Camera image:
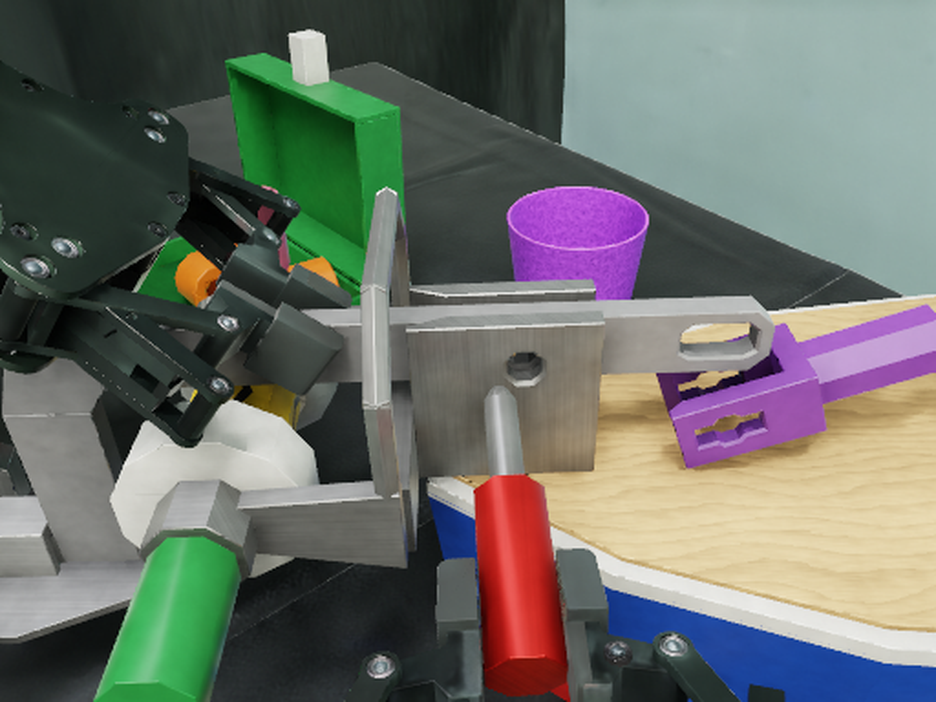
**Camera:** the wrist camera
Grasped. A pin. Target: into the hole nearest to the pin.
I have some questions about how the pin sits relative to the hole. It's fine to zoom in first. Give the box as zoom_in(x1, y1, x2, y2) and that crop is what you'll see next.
zoom_in(410, 330, 600, 520)
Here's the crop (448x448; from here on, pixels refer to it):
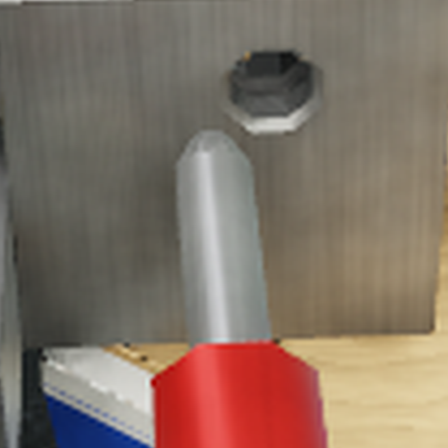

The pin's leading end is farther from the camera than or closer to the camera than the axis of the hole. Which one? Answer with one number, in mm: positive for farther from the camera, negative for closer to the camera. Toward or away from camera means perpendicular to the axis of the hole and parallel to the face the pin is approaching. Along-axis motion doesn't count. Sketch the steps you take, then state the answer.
Leading end at (210, 142), hole at (272, 90)
Gap along the axis ≈ 4.8 mm
Pushed straight in, it lands at (208, 115)
Its miss has a component of 18.9 px farther from the camera
Scale that way ≈ 7.25 px/mm
Offset = 18.9 / 7.25 = 2.6 mm
Answer: 2.6

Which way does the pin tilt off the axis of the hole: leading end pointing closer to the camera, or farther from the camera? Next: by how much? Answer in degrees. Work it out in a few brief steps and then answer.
Leading end at (210, 142)
30 mm back along its center line: (231, 364)
If it were straight, that would be at (224, 337)
The difference has a component of 30.2 px farther from the camera
At about 7.49 px/mm, that's 30.2 / 7.49 = 4.0 mm
Its rear end leans asin(4.0 / 30) = 8° that way, so its leading end points closer to the camera
Answer: 8° closer

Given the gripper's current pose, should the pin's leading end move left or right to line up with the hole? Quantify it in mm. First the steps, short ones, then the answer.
Leading end at (210, 142), hole at (272, 90)
Gap along the axis ≈ 4.8 mm
Pushed straight in, it lands at (208, 115)
Its miss has a component of 66.6 px left
Scale that way ≈ 9.06 px/mm
Offset = 66.6 / 9.06 = 7.4 mm
Answer: 7.4 mm right
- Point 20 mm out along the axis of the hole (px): (286, 209)
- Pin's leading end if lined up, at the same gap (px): (276, 116)
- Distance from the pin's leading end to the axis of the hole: 7.8 mm
